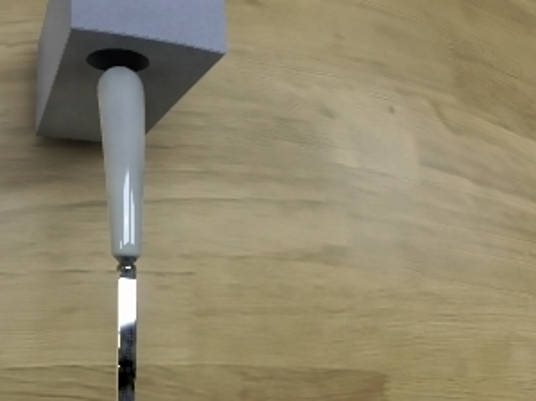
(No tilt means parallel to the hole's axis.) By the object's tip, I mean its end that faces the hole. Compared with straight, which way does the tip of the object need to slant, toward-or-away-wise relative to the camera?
Toward the camera
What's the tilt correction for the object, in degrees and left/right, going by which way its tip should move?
3° right
